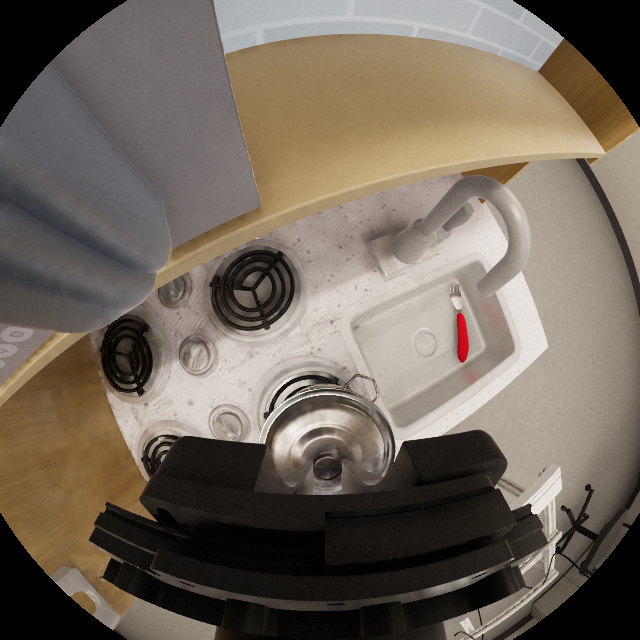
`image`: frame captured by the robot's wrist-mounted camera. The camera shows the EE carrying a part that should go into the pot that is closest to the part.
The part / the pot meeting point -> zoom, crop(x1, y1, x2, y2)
crop(150, 250, 420, 520)
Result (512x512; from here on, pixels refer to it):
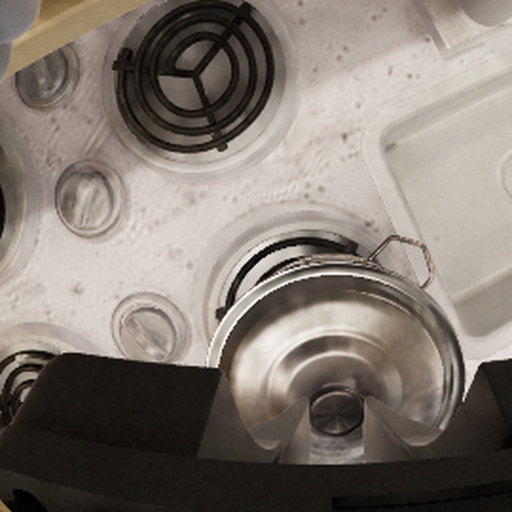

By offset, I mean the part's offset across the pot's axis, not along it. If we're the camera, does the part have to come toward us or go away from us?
away from us

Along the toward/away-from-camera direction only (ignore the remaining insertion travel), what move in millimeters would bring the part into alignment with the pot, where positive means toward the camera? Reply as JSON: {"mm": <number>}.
{"mm": -15.7}

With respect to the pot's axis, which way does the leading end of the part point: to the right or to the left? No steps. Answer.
Right
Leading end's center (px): (335, 387)
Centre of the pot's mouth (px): (331, 342)
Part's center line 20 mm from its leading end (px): (336, 411)
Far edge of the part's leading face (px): (360, 489)
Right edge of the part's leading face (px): (464, 356)
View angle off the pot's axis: 18°
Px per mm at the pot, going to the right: 1.8
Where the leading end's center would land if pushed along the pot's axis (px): (320, 317)
